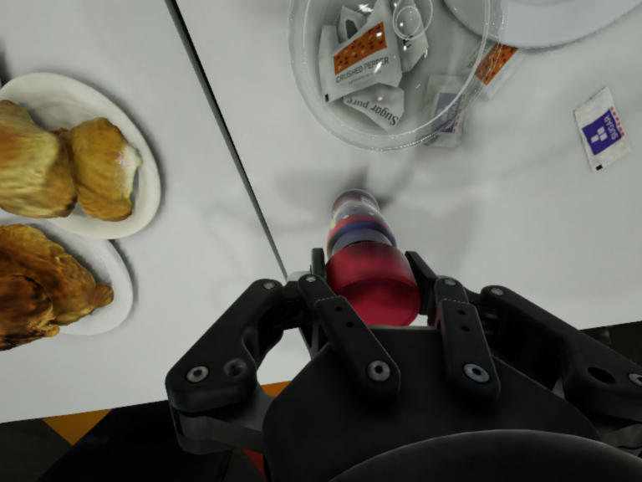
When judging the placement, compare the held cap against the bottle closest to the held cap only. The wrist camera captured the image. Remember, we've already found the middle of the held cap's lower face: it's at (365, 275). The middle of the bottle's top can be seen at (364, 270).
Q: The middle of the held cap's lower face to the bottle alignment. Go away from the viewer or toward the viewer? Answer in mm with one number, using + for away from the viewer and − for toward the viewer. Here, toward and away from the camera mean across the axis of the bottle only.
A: +0.4
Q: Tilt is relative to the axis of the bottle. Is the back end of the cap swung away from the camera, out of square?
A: Yes
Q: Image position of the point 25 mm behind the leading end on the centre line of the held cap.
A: (370, 308)
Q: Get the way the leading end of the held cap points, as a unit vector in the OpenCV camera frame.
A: [0.01, -0.59, 0.80]
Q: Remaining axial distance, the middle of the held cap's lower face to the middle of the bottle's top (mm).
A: 6.1 mm
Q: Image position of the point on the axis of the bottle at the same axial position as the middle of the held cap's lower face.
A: (365, 275)
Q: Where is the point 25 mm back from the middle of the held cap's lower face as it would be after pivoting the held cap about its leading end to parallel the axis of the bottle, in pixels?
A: (369, 302)
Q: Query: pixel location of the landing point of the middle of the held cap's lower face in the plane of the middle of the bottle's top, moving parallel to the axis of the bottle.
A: (364, 270)
